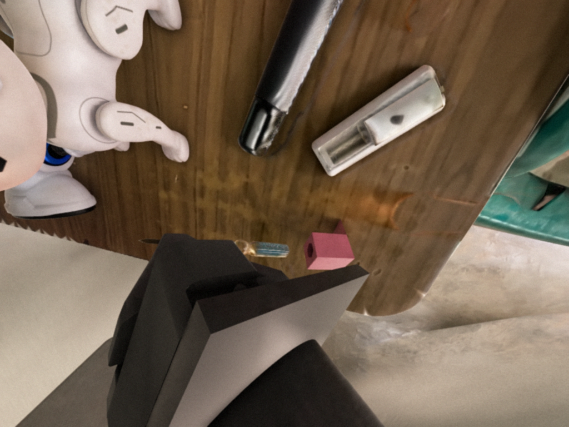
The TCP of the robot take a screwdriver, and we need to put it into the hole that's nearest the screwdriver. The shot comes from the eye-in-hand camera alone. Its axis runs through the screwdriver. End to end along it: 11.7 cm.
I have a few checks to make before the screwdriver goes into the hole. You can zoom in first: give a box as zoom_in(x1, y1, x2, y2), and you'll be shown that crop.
zoom_in(220, 190, 330, 300)
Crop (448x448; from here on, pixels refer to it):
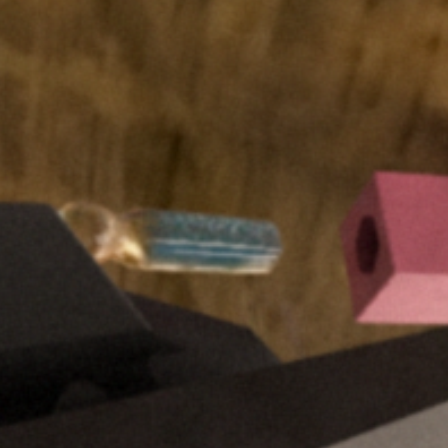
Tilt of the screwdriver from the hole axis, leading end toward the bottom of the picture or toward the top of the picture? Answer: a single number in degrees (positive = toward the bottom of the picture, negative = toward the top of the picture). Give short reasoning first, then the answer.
Leading end at [270, 247]
30 mm back along its center line: [169, 240]
If it were straight, that would be at [146, 241]
The difference has a component of 2.8 px toward the top of the picture
At about 4.53 px/mm, that's 2.8 / 4.53 = 0.6 mm
Its back end leans asin(0.6 / 30) = 1° that way, so its leading end points toward the bottom of the picture
=> +1
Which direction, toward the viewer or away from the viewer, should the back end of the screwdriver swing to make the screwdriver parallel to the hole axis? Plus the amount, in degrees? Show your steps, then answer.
If it were straight, the screwdriver would be seen about 75° from end-on
It's seen about 48° from end-on
Its back end leans 75 - 48 = 27° toward the viewer, so its leading end points away from the viewer
=> Away, 27 deg
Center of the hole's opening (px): [366, 245]
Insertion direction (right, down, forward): [0.97, 0.09, 0.23]
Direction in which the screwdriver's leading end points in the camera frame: [0.74, 0.18, 0.64]
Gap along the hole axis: 24.1 mm
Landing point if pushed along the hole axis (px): [363, 251]
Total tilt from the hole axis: 28 deg
